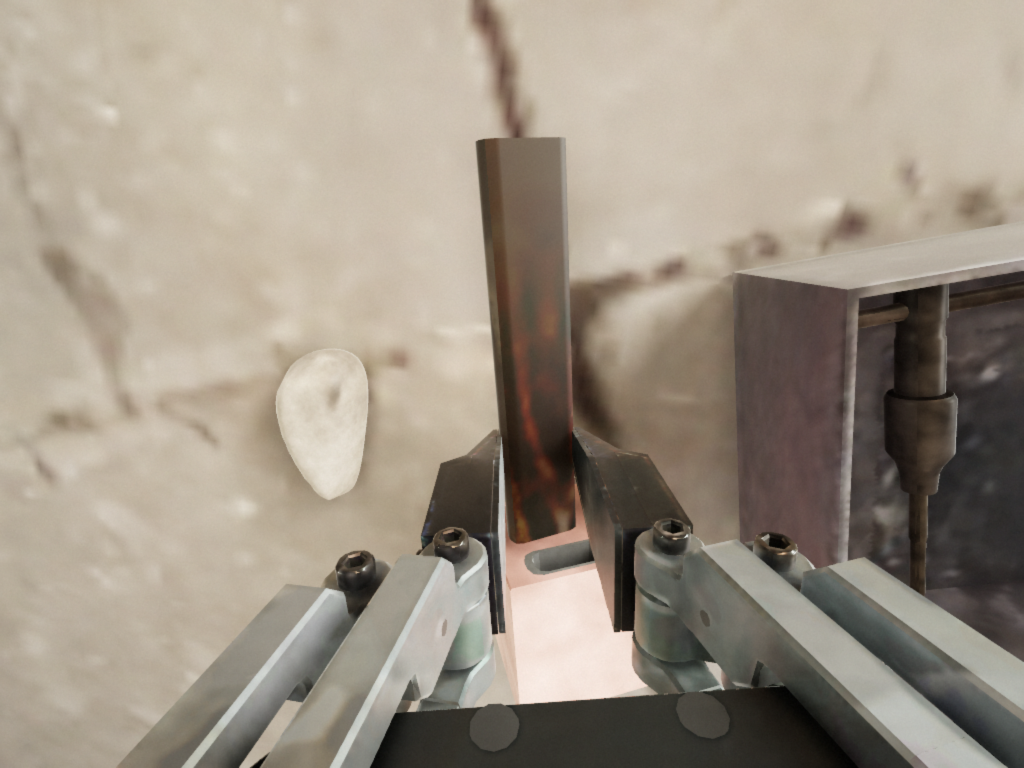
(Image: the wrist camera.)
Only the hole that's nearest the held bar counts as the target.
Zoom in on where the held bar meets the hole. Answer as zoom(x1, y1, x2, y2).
zoom(370, 310, 720, 660)
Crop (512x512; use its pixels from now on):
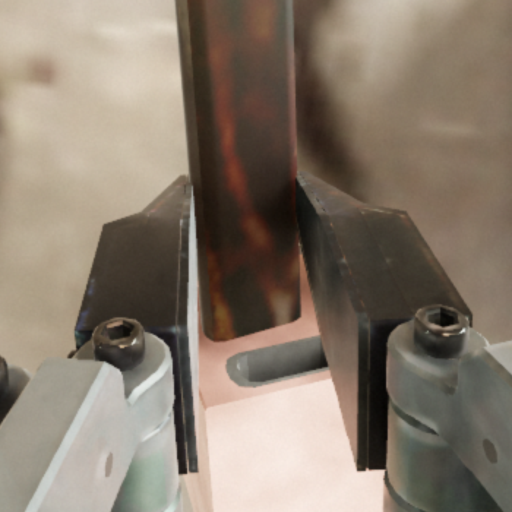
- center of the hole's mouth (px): (292, 359)
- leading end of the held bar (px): (251, 320)
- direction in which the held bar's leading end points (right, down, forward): [0.06, 0.94, 0.34]
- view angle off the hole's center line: 54 degrees
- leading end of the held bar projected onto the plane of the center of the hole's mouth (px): (252, 339)
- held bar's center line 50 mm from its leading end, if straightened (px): (237, 71)

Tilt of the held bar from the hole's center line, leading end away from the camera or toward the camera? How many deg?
away, 3 degrees

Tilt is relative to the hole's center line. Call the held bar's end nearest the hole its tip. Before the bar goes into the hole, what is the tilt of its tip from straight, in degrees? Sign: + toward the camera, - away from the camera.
-3°

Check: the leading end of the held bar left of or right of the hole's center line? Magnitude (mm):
left, 7.3 mm

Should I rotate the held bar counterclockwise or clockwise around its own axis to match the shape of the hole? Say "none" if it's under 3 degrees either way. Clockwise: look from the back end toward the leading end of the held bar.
clockwise

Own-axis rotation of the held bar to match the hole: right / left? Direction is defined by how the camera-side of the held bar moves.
left

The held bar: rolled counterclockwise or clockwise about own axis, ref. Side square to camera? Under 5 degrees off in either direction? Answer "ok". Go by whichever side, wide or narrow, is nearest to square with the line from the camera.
counterclockwise

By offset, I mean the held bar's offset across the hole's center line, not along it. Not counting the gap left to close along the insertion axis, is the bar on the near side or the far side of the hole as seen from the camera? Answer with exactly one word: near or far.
far

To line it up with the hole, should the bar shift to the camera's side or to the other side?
the camera's side

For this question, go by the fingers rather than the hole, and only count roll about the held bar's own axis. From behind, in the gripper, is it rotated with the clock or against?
against

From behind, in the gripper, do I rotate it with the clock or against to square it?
with
